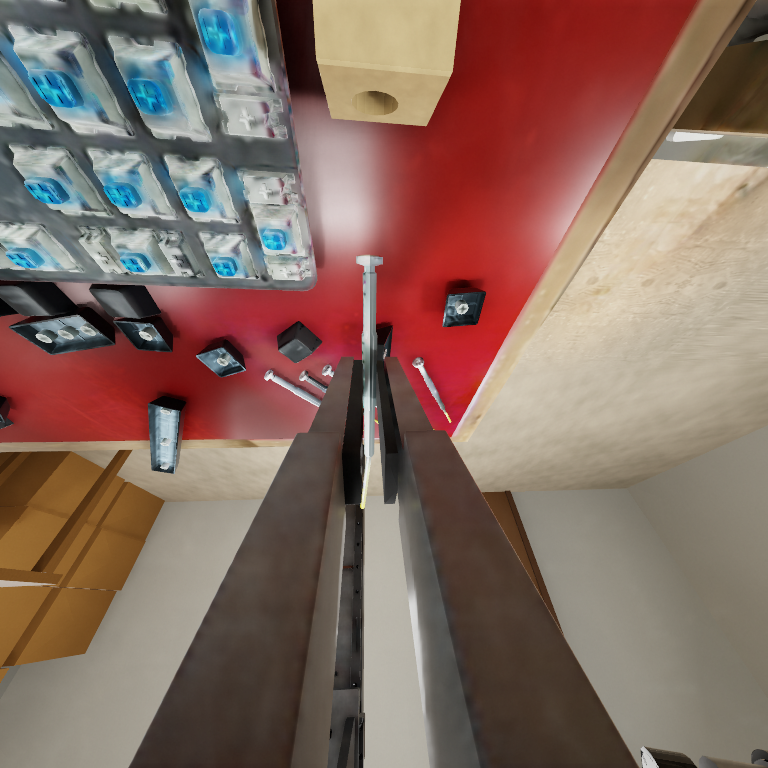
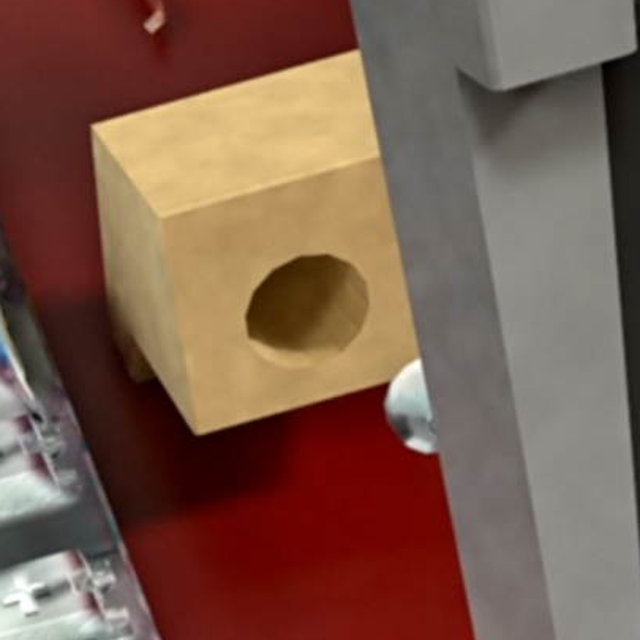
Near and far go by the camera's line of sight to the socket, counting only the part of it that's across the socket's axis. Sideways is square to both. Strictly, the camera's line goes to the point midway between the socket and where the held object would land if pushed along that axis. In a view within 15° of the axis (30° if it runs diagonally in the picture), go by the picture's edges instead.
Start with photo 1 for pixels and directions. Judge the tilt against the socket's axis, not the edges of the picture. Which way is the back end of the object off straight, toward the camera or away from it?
Toward the camera, by 3°.
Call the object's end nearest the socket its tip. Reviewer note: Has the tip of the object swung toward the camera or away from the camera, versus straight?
The tip has swung 3° away from the camera.
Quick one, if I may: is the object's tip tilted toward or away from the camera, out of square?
Away
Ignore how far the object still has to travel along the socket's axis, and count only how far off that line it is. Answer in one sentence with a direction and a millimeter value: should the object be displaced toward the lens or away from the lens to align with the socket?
It should be displaced 9 mm away from the lens.
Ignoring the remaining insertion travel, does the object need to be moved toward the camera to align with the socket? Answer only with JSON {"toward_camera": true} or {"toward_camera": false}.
{"toward_camera": false}
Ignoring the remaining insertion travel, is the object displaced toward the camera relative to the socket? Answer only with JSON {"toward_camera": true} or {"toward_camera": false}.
{"toward_camera": true}
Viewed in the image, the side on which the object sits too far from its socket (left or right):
Left
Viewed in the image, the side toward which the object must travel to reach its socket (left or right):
Right
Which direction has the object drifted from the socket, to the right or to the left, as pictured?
It has drifted to the left.
